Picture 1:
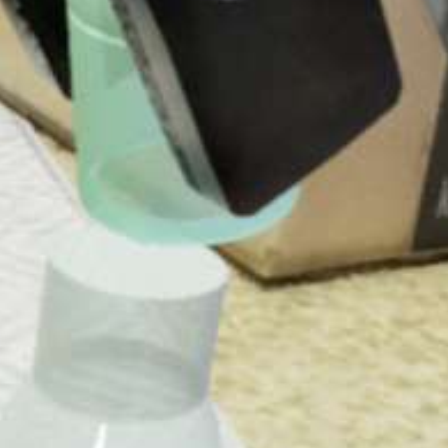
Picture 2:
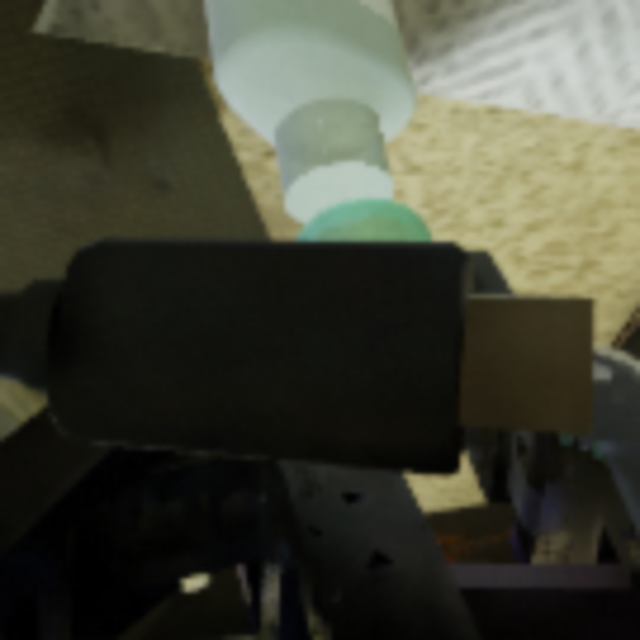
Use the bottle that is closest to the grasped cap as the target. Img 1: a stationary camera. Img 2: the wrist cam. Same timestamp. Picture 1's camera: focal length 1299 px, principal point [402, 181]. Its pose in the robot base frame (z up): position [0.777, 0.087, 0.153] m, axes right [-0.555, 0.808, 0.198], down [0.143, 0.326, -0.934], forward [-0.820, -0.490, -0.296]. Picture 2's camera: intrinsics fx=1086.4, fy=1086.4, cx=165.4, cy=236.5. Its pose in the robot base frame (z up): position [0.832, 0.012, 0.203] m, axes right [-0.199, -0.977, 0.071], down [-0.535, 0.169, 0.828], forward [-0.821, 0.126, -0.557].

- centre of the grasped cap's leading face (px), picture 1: [190, 188]
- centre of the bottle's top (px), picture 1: [140, 260]
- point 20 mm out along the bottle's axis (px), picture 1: [169, 64]
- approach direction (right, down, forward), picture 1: [-0.20, 0.93, 0.30]
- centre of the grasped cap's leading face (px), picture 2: [361, 249]
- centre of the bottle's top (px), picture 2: [338, 196]
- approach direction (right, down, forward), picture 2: [-0.07, -0.83, 0.56]
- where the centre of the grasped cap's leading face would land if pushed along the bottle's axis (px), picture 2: [356, 222]
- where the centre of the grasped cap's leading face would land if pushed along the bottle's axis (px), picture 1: [182, 237]
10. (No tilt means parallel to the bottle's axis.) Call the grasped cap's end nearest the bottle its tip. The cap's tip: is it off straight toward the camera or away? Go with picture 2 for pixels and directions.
Away, by 14°.
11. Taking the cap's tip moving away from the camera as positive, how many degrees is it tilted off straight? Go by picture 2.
14°
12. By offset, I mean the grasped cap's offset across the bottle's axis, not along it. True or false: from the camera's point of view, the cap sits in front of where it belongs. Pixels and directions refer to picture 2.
False
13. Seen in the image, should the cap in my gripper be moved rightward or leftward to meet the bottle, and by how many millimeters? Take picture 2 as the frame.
Leftward, 1.9 mm
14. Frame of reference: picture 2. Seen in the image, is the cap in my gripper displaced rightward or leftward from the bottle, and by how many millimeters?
Rightward, 1.9 mm
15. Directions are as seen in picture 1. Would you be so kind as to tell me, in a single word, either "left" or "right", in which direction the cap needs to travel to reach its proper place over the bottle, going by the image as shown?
left
